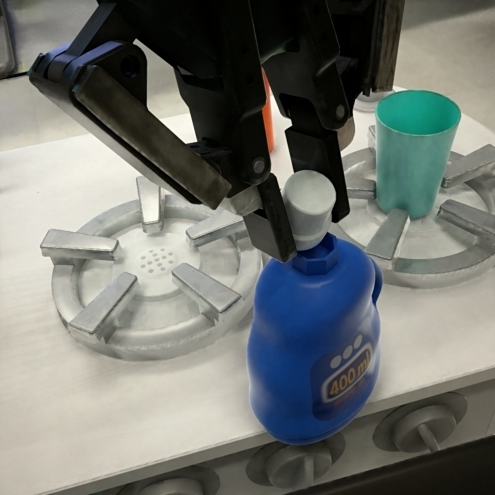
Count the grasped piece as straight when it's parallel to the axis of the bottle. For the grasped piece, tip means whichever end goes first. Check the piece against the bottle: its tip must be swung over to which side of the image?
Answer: Right
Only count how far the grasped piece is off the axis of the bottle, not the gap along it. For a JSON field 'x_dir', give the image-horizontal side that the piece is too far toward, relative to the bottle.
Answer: left
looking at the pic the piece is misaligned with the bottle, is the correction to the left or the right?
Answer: to the right
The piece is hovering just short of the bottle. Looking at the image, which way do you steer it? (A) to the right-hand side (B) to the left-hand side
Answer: A
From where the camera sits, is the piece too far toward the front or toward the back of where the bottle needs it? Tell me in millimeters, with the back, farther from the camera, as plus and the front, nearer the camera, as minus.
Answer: +4.4 mm
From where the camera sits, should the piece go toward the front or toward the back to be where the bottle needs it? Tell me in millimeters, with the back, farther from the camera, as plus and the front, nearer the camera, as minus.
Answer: -4.4 mm
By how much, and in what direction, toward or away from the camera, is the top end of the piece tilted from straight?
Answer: 17° toward the camera
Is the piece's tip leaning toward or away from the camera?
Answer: It's leaning away from the camera.
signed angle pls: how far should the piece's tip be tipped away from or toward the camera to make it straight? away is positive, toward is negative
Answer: -17°
